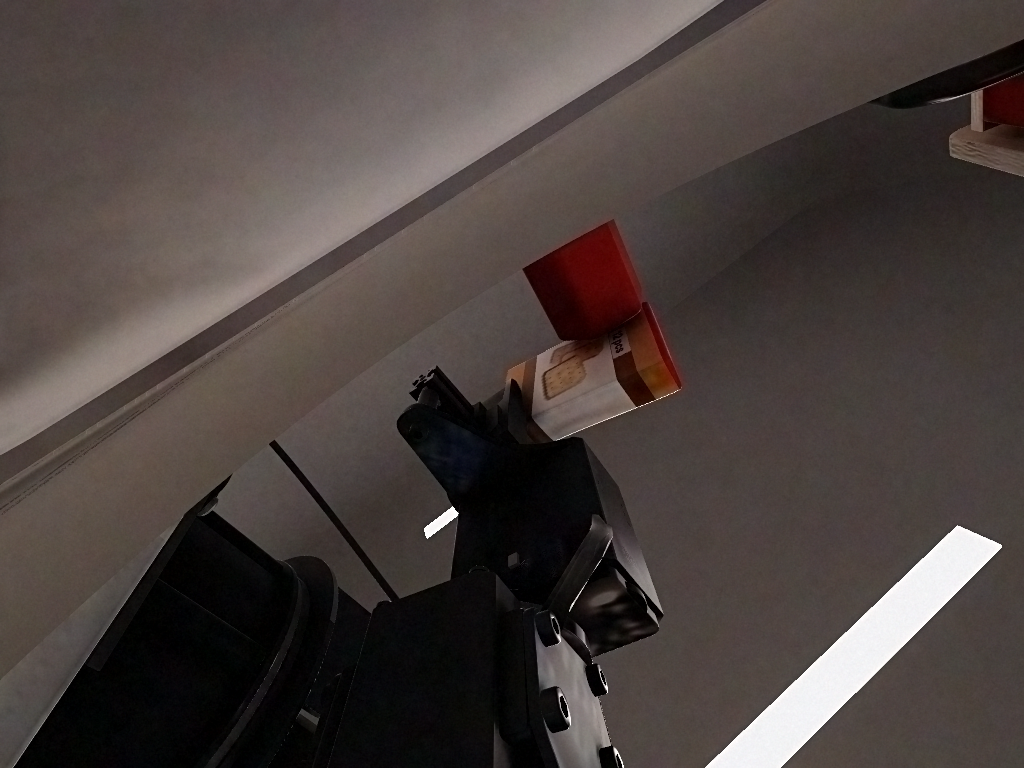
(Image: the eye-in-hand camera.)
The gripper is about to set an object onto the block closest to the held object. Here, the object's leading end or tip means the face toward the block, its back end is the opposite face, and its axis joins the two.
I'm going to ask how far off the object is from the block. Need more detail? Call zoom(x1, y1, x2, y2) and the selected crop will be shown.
zoom(410, 220, 750, 560)
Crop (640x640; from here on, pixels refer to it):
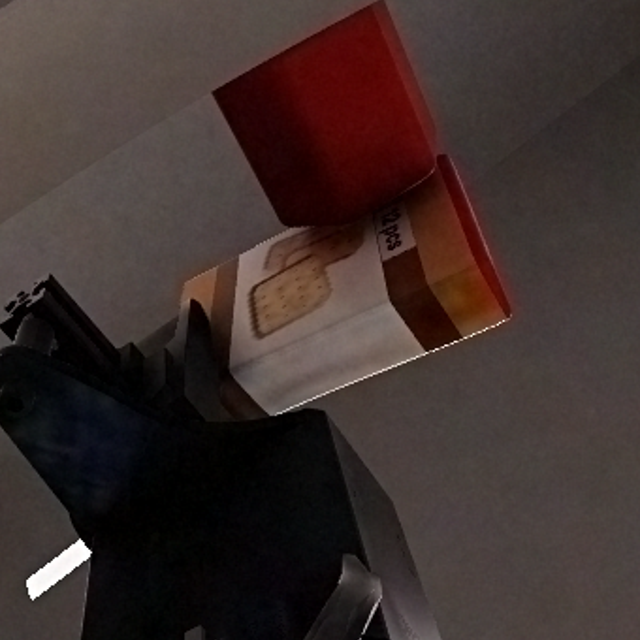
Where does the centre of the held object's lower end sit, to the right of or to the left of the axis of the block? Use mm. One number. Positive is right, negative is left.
-21.0
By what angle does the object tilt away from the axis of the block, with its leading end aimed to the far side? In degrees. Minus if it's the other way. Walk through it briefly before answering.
Leading end at [303, 271]
10 mm back along its center line: [324, 303]
If it were straight, that would be at [321, 305]
The difference has a component of 0.5 px to the far side
At about 2.14 px/mm, that's 0.5 / 2.14 = 0.2 mm
Its back end leans asin(0.2 / 10) = 1° that way, so its leading end points to the near side
So: -1
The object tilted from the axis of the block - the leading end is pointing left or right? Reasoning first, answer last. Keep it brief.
Leading end at [303, 271]
10 mm back along its center line: [324, 303]
If it were straight, that would be at [321, 305]
The difference has a component of 4.0 px right
At about 4.35 px/mm, that's 4.0 / 4.35 = 0.9 mm
Its back end leans asin(0.9 / 10) = 5° that way, so its leading end points left
So: Left
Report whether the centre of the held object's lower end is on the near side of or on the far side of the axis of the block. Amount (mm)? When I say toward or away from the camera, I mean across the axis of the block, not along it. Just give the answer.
Near side, 20.2 mm
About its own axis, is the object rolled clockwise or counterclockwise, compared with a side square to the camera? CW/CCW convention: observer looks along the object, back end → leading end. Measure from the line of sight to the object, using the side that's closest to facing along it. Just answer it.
Counterclockwise
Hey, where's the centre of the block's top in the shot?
[359, 179]
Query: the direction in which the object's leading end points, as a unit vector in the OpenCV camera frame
[-0.56, -0.71, -0.42]
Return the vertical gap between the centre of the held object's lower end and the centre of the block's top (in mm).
5.2 mm
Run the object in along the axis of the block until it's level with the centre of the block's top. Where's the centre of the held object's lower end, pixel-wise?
[293, 253]
